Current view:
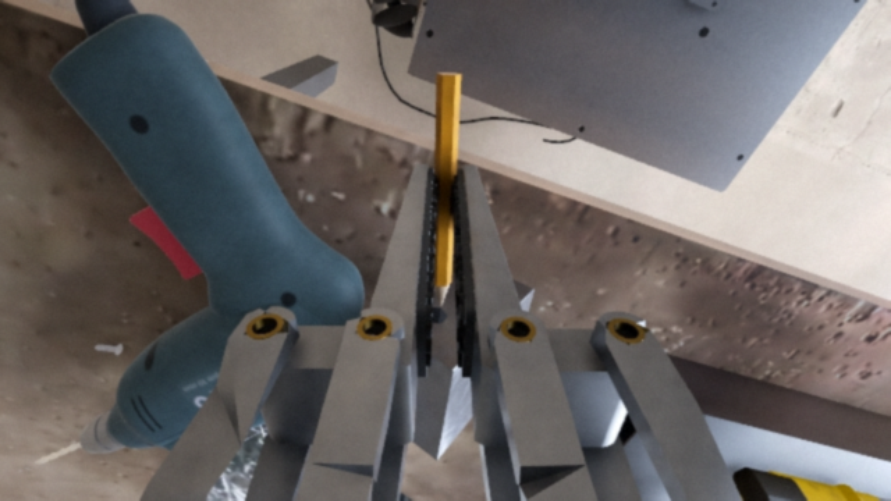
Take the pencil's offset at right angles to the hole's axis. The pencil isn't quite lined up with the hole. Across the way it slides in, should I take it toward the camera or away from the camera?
toward

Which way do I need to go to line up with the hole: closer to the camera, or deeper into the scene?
Closer to the camera.

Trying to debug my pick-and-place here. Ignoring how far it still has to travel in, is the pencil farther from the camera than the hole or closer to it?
Farther

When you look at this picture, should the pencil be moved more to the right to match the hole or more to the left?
left

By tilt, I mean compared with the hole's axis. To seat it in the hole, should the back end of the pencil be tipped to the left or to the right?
right

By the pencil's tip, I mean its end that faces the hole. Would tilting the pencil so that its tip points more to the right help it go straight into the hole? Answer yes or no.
no

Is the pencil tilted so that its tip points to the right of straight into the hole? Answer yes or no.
yes
